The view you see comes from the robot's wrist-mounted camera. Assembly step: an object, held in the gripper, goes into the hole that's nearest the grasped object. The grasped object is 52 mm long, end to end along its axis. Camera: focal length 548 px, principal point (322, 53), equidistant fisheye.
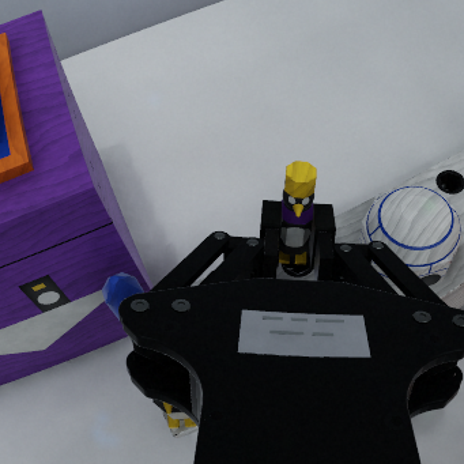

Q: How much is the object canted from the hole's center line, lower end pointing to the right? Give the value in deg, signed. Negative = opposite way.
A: -7
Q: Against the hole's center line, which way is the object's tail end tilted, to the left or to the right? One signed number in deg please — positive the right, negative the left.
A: 7
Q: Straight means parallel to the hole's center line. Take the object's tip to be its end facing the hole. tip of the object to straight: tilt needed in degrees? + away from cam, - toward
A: +9°
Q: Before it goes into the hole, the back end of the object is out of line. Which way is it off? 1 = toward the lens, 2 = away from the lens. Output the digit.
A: 2
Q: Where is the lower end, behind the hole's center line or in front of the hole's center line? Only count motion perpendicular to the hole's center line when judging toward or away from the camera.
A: In front
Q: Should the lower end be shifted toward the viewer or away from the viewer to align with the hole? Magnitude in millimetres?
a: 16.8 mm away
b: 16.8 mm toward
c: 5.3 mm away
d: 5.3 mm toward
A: c
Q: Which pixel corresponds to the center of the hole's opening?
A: (298, 262)
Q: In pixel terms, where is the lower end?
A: (289, 264)
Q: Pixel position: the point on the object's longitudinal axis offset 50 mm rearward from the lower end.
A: (301, 174)
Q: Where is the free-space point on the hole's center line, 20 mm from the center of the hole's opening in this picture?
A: (296, 238)
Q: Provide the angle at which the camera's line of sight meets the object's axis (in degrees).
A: 37°
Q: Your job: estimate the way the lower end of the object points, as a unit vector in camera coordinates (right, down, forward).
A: [-0.11, 0.85, 0.51]
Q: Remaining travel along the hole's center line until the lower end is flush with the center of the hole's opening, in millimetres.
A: 8.9 mm
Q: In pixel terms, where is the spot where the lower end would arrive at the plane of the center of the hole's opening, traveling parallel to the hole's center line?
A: (290, 274)
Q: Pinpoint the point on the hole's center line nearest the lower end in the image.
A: (297, 252)
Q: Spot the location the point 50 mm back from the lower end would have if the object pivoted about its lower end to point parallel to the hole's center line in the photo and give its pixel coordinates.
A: (283, 192)
